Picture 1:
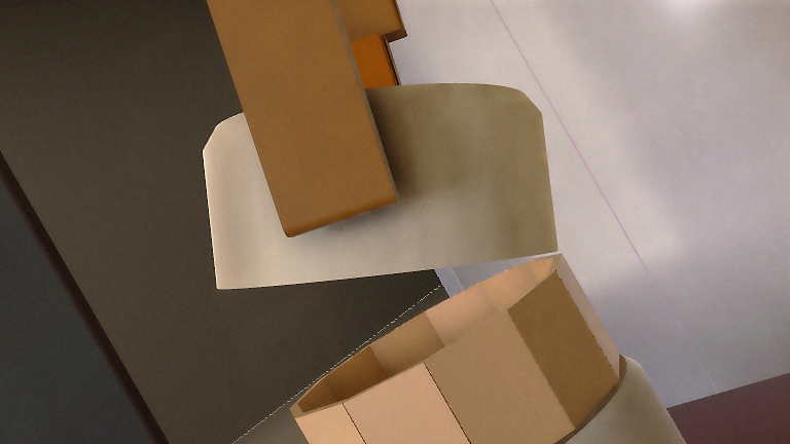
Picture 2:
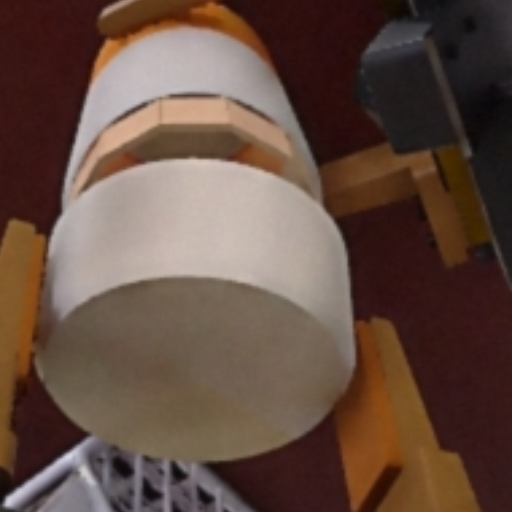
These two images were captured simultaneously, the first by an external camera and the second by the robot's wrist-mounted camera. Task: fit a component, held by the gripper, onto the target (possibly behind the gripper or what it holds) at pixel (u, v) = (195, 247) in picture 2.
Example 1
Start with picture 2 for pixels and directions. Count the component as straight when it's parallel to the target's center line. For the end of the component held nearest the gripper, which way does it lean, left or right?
left
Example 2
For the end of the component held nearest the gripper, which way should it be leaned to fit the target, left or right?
right
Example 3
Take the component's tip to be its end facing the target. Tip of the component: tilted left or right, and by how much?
Right by 5°
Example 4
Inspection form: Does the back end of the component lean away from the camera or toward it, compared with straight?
The back end leans 23° away from the camera.
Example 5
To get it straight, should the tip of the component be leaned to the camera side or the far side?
Lean it 23° to the far side.
